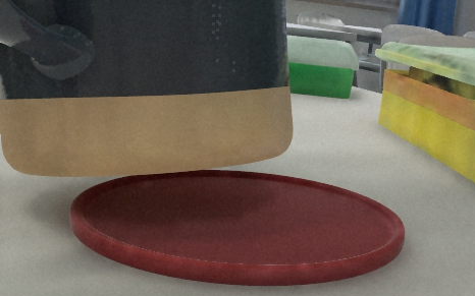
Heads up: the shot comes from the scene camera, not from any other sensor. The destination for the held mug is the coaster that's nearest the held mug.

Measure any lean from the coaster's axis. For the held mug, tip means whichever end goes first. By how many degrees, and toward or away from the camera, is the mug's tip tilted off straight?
7 degrees, toward the camera.
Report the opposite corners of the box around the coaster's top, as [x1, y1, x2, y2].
[69, 169, 403, 268]
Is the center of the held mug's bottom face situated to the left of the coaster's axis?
Yes
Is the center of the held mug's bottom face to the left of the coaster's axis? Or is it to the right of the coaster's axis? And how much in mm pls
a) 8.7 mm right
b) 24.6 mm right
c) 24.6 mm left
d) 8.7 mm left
c
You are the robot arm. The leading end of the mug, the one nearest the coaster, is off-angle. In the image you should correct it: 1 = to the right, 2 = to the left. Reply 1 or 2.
2
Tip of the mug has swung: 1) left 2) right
2
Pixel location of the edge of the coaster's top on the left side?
[71, 199]
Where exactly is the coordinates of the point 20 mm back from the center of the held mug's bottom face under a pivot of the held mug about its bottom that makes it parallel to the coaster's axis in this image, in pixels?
[158, 89]
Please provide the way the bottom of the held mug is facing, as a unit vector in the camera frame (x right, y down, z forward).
[0.05, 0.99, 0.16]
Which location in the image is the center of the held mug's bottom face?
[155, 160]
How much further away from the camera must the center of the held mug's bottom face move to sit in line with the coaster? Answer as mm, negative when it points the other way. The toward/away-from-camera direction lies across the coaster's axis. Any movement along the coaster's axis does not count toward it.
-11.2
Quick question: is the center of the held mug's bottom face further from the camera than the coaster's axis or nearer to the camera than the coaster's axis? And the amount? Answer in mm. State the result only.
11.2 mm further
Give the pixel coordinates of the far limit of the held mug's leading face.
[164, 150]
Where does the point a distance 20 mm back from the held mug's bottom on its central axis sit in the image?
[149, 89]
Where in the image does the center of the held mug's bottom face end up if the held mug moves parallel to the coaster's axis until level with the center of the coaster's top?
[154, 192]
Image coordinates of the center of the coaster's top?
[242, 208]
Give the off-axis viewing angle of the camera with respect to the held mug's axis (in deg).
85
